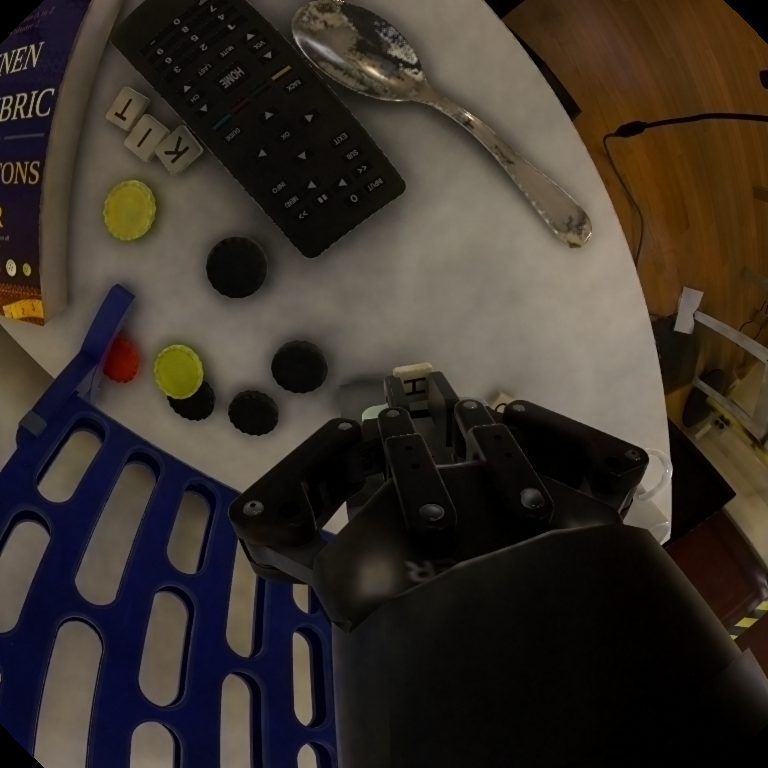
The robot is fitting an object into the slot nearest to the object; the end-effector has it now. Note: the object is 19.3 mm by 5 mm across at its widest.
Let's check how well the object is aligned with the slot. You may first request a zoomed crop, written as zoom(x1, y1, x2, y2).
zoom(350, 350, 450, 450)
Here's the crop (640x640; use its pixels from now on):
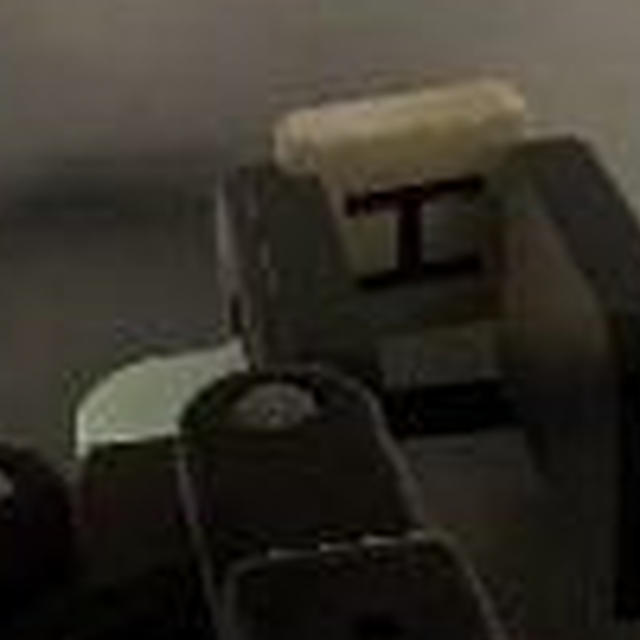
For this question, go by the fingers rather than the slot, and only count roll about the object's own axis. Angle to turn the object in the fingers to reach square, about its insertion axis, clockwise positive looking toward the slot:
+10°
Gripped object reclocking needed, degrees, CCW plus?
-10°
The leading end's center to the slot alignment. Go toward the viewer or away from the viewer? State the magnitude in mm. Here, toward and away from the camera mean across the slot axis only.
2 mm away
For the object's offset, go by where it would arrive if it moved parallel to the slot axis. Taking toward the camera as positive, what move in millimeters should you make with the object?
-2 mm
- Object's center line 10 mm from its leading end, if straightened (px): (406, 219)
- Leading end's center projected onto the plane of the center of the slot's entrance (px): (398, 425)
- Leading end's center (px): (402, 324)
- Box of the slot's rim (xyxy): [276, 378, 538, 449]
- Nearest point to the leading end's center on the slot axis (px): (411, 312)
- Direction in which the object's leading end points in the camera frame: [0.03, 0.87, 0.49]
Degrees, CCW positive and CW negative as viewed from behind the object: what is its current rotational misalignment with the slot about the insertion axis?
9°
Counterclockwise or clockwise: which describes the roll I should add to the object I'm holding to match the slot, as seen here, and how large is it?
Clockwise, 9°.
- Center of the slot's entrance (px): (407, 413)
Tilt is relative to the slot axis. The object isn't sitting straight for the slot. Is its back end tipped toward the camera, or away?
Away
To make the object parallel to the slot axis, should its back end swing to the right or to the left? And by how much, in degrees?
1° right
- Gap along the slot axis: 10 mm
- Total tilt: 4°
